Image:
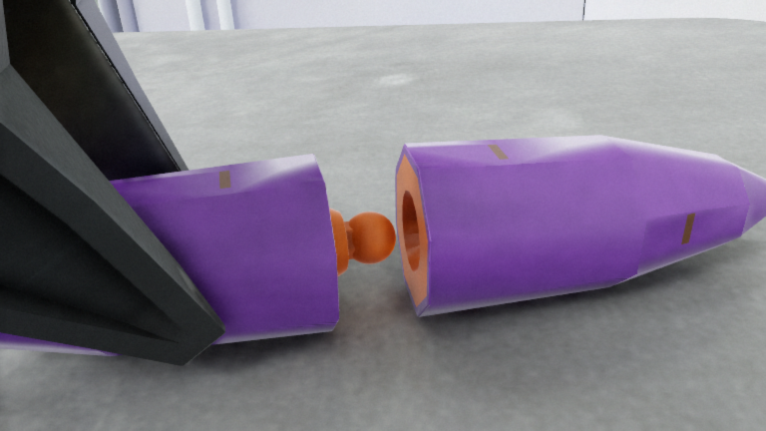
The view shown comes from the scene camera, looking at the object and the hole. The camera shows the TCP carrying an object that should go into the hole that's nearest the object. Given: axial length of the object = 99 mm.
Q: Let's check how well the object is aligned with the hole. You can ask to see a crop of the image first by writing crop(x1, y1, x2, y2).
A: crop(190, 150, 430, 390)
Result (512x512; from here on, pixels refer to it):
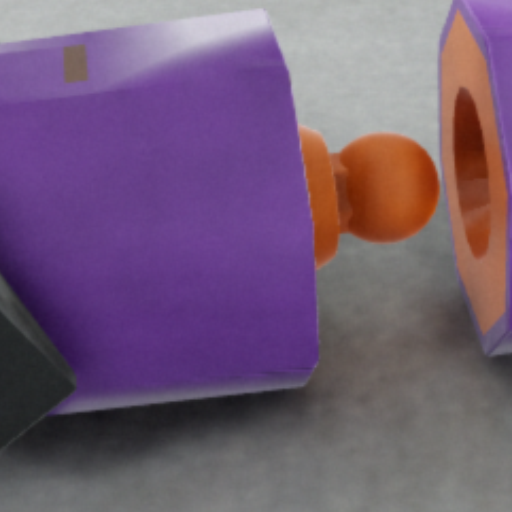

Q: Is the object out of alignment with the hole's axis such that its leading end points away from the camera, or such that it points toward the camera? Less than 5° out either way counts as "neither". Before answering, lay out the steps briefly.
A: If it were straight, the object would be seen about 81° from end-on
It's seen about 78° from end-on
Its back end leans 81 - 78 = 3° toward the camera, so its leading end points away from the camera
Answer: neither

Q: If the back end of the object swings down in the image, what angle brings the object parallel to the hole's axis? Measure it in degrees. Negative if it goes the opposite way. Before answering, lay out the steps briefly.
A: Leading end at (438, 180)
30 mm back along its center line: (128, 219)
If it were straight, that would be at (128, 215)
The difference has a component of 3.6 px down in the image
At about 10.59 px/mm, that's 3.6 / 10.59 = 0.3 mm
Its back end leans asin(0.3 / 30) = 1° that way, so its leading end points up in the image
Answer: -1
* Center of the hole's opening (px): (471, 173)
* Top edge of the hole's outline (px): (462, 88)
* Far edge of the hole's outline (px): (457, 175)
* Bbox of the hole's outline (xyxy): [454, 90, 490, 258]
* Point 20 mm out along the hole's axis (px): (268, 196)
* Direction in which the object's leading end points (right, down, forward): [0.97, -0.11, 0.20]
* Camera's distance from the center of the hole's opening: 14.1 cm
